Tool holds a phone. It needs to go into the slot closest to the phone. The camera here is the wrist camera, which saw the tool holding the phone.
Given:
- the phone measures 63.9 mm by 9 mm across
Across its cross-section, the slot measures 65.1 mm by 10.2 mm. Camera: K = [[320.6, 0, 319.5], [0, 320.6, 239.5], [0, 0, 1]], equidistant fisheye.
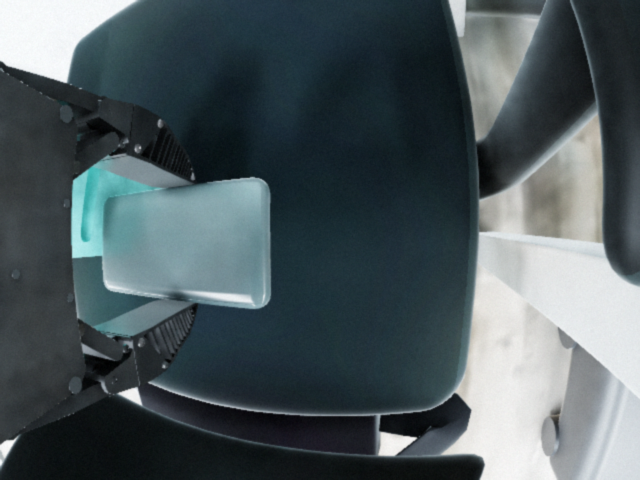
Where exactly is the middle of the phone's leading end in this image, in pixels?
[104, 243]
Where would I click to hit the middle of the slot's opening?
[90, 194]
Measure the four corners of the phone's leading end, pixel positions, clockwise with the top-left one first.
[101, 202], [108, 203], [109, 284], [102, 284]
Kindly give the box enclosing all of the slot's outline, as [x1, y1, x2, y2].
[80, 146, 102, 241]
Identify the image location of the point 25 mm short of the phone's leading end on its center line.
[125, 243]
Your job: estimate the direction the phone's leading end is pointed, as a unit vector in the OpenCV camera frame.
[-0.96, 0.01, 0.28]
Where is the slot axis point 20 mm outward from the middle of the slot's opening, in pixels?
[105, 197]
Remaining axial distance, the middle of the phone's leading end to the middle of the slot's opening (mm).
7.7 mm
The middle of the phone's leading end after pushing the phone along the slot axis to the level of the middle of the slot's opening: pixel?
[99, 241]
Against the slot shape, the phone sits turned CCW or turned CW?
CW
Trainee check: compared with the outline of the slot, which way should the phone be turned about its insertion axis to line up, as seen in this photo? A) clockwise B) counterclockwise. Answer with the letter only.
B
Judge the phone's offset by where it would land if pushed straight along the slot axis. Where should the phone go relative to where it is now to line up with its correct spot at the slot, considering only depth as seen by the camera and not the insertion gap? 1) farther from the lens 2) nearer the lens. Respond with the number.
2
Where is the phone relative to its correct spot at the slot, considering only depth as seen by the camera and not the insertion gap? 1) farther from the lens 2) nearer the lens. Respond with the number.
1
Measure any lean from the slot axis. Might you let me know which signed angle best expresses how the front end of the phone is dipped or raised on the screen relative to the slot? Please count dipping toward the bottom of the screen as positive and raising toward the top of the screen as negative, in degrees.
+12°
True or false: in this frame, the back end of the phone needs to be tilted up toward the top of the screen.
False
